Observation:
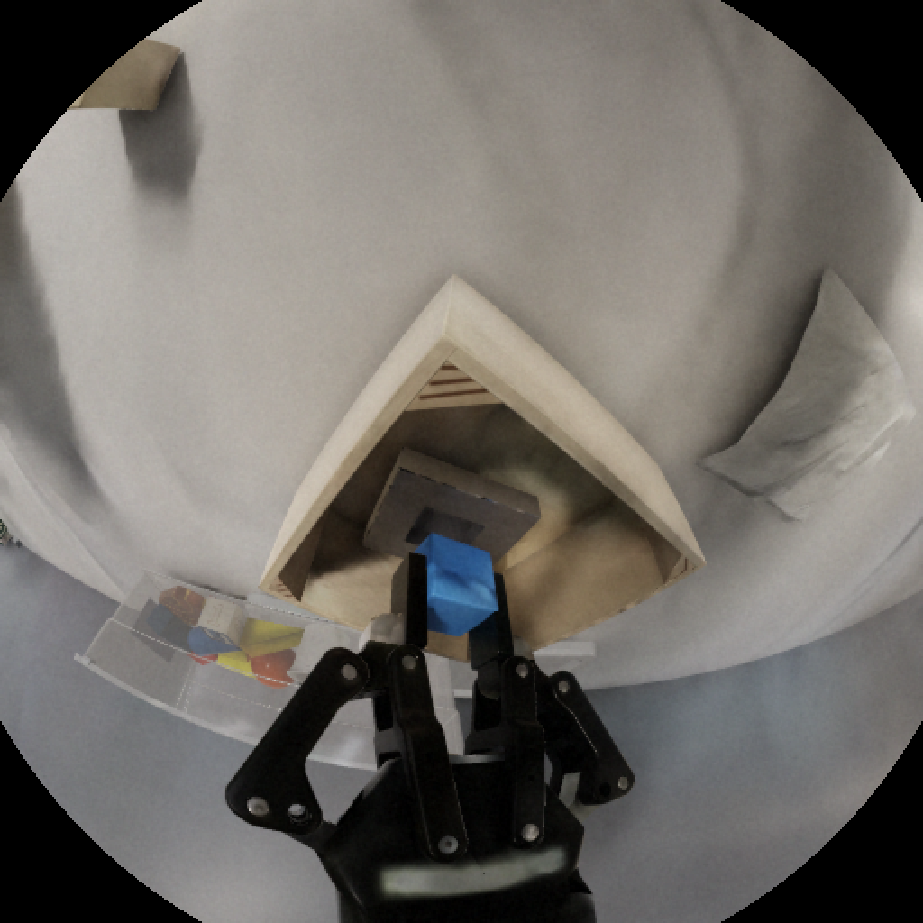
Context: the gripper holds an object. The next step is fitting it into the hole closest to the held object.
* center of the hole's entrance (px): x=443, y=534
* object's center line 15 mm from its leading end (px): x=446, y=588
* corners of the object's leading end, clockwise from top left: x=431, y=530, x=491, y=551, x=456, y=581, x=400, y=564
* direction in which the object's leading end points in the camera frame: [-0.06, -0.63, 0.77]
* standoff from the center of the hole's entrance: 17.6 mm
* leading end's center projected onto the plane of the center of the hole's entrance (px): x=446, y=527
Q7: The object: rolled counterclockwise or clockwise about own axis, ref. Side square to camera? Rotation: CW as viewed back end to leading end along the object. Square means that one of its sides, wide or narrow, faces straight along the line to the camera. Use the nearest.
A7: clockwise
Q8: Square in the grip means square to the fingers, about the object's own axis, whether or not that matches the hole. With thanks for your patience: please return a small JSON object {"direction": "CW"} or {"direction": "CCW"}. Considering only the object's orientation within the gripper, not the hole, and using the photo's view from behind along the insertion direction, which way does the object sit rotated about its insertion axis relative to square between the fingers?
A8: {"direction": "CW"}
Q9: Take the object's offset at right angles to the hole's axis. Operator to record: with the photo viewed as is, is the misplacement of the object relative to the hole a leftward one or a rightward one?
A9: Rightward
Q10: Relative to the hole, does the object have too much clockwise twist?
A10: Yes.
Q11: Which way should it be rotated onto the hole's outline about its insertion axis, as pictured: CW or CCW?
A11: CCW
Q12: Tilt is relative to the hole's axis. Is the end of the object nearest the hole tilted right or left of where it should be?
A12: left
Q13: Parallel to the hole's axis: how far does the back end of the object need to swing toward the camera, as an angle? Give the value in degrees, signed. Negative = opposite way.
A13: -1
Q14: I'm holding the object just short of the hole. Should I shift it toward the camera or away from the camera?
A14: I should shift it away from the camera.
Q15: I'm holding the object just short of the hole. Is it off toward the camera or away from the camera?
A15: It's off toward the camera.
